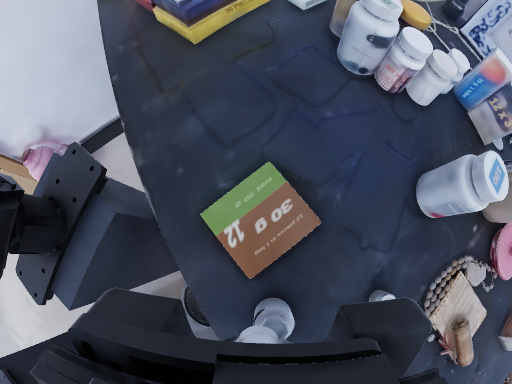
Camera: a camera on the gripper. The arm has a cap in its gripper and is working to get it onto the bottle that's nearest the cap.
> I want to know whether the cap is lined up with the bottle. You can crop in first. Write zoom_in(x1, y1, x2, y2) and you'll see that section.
zoom_in(230, 284, 330, 384)
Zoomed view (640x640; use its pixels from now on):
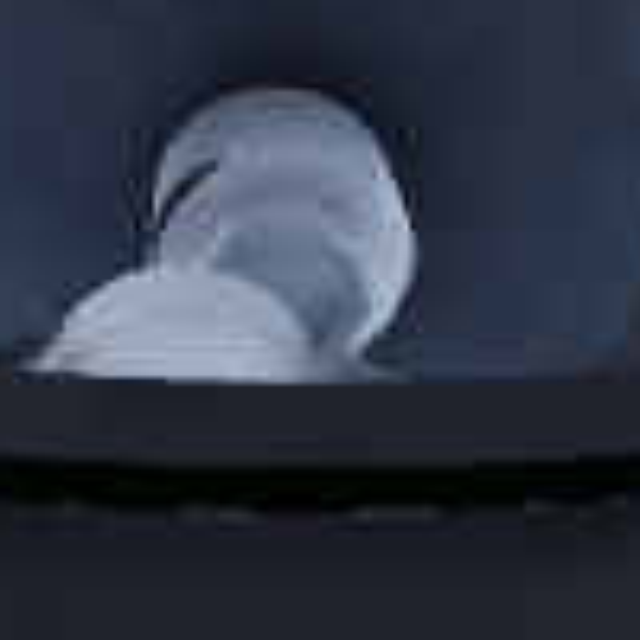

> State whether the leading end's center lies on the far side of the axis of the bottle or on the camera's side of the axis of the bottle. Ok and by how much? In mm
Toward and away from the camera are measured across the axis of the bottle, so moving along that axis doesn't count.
0.9 mm to the far side

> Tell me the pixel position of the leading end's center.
[182, 371]

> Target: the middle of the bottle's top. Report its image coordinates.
[289, 303]

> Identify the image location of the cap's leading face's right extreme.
[313, 362]

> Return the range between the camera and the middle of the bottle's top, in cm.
18.2 cm

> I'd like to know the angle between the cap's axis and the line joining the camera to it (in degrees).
30

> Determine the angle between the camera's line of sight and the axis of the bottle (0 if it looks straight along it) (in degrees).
23

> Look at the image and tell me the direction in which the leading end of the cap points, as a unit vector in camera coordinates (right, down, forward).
[0.03, 0.11, 0.99]

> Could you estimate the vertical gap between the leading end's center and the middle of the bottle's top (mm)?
14.3

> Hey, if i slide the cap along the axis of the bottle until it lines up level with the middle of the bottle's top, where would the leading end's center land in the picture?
[183, 319]
